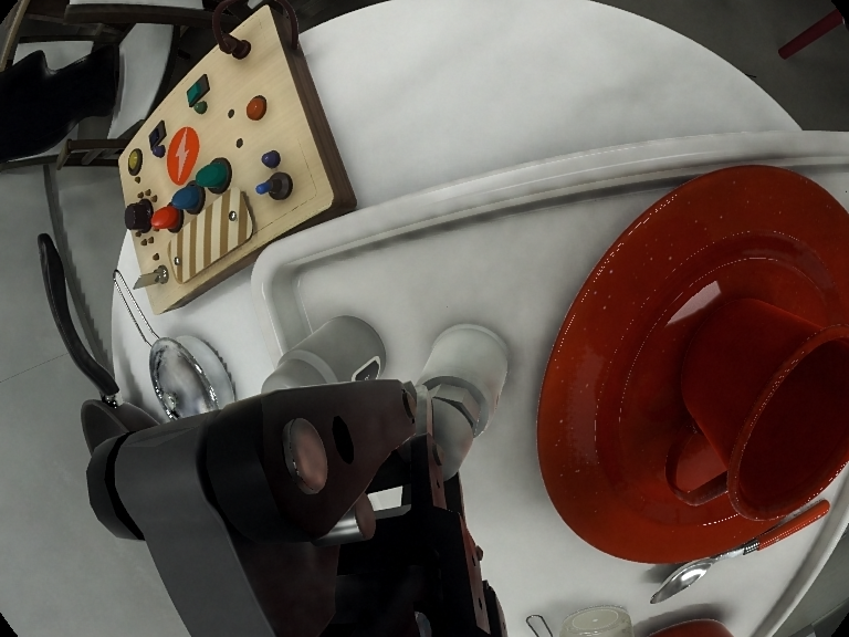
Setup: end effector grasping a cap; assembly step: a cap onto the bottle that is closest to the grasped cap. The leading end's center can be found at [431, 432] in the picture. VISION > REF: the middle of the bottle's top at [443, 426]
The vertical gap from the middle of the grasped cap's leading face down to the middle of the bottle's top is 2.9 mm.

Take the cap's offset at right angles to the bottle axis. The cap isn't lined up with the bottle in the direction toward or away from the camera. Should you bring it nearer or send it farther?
Nearer
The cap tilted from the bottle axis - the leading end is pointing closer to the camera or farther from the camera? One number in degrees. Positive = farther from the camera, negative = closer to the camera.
-6
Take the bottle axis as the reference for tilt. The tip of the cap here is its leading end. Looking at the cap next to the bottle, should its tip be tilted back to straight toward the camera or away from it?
Its tip should be tilted back away from the camera.
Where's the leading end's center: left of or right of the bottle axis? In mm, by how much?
3 mm left
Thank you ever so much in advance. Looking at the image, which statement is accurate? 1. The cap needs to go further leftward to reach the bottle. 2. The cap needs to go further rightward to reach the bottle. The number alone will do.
2
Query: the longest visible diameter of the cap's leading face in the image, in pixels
84
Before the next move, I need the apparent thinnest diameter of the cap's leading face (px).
62
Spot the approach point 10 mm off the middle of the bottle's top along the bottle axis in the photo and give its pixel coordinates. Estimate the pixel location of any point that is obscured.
[437, 440]
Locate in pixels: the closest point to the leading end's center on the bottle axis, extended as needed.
[441, 430]
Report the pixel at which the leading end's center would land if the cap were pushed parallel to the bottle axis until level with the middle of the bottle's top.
[433, 428]
